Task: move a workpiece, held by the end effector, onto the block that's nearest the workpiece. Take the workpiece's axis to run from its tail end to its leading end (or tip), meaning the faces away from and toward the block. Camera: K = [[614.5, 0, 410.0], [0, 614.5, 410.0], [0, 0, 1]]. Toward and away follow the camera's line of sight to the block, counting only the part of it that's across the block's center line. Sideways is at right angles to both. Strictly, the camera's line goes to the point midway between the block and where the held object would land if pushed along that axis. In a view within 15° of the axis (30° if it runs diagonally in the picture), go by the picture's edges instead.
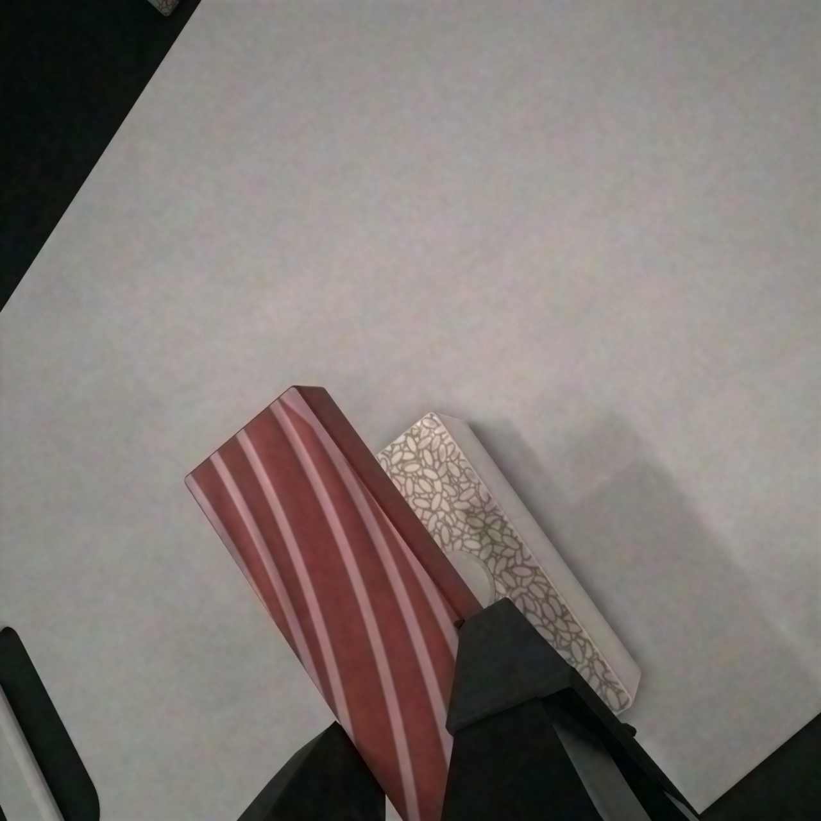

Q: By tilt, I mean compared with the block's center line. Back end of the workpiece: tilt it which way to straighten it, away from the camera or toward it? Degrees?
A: Away from the camera, 2°
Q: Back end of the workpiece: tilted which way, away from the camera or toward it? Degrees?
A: Toward the camera, 2°
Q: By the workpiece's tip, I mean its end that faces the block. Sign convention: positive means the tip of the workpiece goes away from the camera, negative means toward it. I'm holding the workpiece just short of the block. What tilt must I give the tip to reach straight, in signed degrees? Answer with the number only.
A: -2
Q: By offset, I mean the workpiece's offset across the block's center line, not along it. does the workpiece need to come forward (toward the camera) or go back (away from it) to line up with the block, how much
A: back, 5.0 mm
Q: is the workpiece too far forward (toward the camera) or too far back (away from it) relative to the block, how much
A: too far forward, 5.0 mm
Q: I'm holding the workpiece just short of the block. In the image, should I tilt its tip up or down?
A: Down
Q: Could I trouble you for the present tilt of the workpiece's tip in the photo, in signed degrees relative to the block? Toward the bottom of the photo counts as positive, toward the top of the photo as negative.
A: -9°
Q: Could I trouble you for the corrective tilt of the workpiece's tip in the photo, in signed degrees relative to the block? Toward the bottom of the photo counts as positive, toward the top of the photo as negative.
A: +9°
